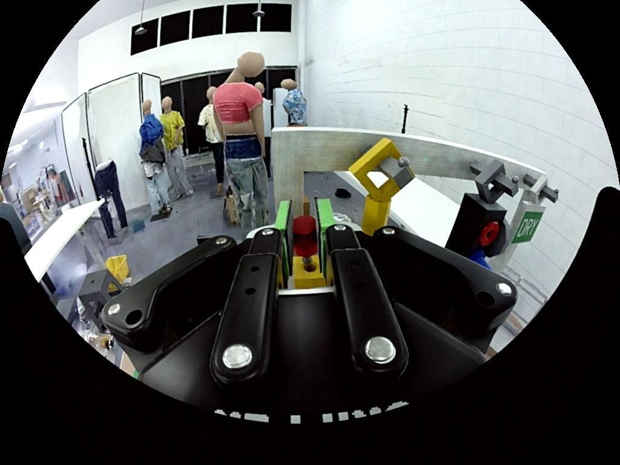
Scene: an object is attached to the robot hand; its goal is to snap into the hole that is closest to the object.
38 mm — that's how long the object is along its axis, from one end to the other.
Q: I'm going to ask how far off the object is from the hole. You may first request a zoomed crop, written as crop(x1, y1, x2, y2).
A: crop(250, 210, 350, 310)
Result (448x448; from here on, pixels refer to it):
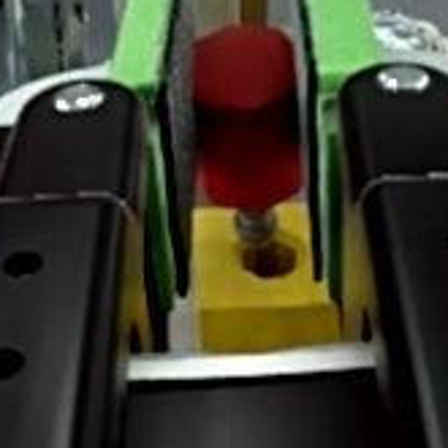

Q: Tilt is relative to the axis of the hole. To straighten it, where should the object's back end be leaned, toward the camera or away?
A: It should be leaned away from the camera.

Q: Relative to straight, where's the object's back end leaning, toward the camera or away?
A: It's leaning toward the camera.

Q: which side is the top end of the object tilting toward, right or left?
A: left

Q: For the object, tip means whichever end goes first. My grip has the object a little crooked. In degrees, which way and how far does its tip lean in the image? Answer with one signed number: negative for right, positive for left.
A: -3°

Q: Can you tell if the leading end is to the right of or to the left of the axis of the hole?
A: Left

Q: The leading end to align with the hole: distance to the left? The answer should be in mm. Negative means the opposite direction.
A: -1.9
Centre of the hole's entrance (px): (269, 252)
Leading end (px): (257, 240)
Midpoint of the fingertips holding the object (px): (240, 38)
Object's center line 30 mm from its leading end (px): (245, 106)
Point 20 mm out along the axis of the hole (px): (271, 152)
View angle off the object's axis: 37°
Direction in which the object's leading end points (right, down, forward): [0.05, 0.71, 0.71]
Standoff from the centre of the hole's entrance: 2.8 mm
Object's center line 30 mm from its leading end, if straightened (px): (259, 79)
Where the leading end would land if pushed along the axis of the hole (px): (257, 253)
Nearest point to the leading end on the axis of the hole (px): (269, 239)
